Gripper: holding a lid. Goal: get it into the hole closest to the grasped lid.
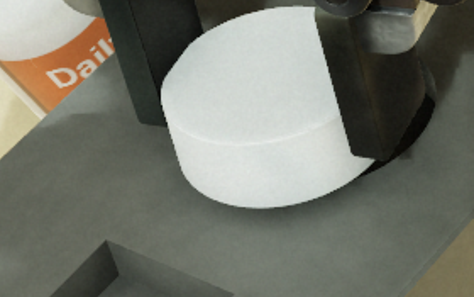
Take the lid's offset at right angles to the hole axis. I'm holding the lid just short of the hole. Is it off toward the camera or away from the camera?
It's off toward the camera.
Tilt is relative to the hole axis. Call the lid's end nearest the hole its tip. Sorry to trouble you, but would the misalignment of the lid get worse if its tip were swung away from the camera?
No
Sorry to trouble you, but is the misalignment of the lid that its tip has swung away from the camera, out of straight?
No
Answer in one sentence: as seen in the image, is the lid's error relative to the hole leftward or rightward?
Its error is leftward.
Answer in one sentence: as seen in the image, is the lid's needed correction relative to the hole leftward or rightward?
Its needed correction is rightward.
